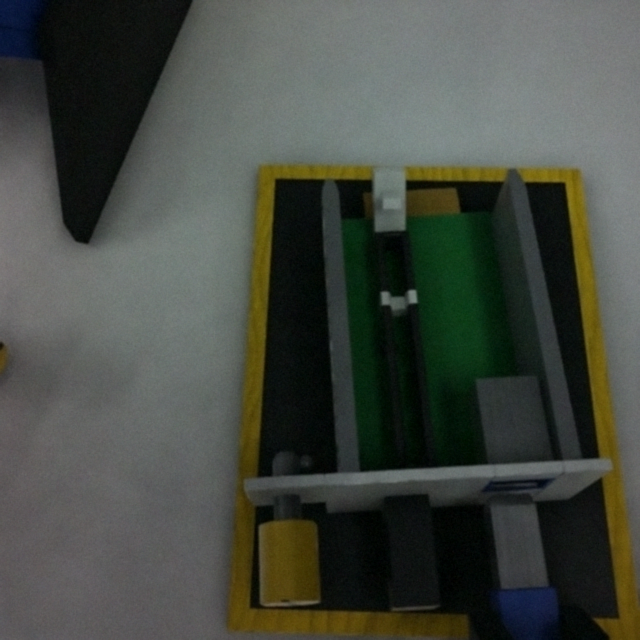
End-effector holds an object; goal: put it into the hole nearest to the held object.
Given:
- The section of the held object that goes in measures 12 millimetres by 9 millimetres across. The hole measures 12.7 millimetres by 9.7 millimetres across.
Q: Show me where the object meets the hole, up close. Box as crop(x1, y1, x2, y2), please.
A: crop(390, 400, 630, 640)
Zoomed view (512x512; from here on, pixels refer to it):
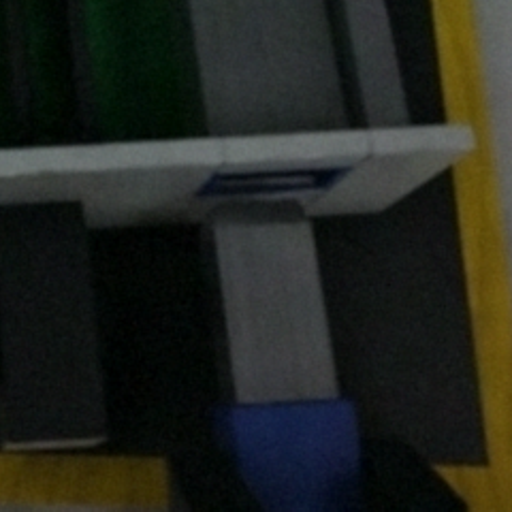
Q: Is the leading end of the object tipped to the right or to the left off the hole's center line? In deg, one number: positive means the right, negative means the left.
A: 1
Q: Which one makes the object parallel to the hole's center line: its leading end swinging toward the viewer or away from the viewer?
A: away
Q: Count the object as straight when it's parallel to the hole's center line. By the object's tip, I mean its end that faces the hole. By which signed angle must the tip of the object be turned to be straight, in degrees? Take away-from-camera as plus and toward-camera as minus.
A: +4°
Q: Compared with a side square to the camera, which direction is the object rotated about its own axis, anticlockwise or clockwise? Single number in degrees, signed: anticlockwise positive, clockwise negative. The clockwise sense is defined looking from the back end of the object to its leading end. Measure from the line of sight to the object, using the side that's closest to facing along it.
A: -13
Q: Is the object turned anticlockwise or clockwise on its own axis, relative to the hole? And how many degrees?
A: anticlockwise, 1°
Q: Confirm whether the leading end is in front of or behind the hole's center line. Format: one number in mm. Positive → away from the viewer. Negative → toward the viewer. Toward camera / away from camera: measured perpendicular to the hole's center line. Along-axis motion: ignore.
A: 0
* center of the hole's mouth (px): (272, 182)
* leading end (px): (250, 204)
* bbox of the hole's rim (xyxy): [210, 169, 338, 194]
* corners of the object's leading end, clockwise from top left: (200, 211), (211, 203), (302, 197), (287, 205)
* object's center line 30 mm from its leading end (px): (288, 466)
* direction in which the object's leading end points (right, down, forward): [-0.06, -0.93, 0.36]
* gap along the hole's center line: 2 mm
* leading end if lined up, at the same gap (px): (275, 201)
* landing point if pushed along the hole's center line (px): (247, 185)
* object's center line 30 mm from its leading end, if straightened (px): (292, 466)
